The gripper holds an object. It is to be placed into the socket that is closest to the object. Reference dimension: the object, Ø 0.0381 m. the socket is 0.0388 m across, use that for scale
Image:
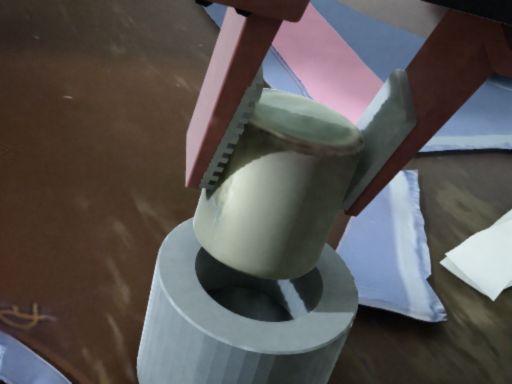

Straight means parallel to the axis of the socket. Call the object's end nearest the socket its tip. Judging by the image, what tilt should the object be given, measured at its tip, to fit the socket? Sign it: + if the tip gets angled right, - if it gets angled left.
3°
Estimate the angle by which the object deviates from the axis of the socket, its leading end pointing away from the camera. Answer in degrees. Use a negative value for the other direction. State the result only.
-8
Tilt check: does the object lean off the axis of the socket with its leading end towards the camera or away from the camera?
towards
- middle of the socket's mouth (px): (259, 273)
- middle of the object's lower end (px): (255, 241)
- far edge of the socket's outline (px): (270, 234)
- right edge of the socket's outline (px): (322, 292)
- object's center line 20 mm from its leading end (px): (275, 183)
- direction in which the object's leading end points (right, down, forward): [-0.29, 0.84, 0.45]
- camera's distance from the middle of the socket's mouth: 22.1 cm
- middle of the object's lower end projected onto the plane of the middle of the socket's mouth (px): (248, 263)
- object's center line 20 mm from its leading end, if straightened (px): (270, 187)
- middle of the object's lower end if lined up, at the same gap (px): (266, 251)
